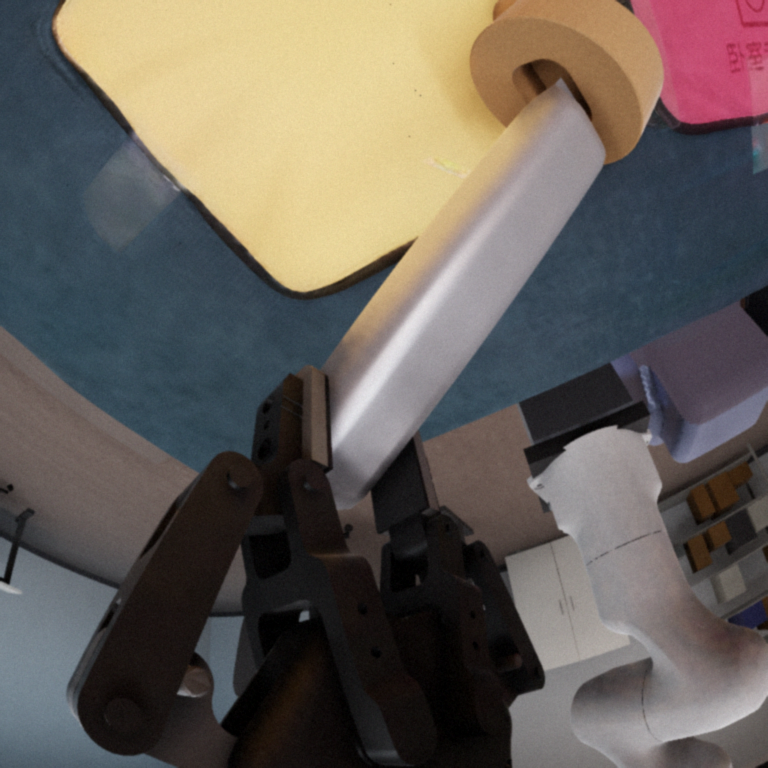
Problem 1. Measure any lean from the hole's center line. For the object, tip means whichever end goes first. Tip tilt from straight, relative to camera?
3° toward the camera.

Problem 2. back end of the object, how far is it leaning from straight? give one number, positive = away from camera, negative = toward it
+3°

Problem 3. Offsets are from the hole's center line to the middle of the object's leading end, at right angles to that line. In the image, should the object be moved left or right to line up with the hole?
Left

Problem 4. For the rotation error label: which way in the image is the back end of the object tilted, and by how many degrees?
Left, 2°

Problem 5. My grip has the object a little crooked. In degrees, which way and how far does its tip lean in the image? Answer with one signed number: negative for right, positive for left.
-2°

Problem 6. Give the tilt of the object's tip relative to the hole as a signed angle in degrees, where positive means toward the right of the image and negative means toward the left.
+2°

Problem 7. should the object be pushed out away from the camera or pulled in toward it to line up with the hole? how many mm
pushed out away from the camera, 6.4 mm

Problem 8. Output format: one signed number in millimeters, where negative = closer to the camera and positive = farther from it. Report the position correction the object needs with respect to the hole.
6.4

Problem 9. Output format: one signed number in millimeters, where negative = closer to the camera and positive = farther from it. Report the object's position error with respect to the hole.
-6.4
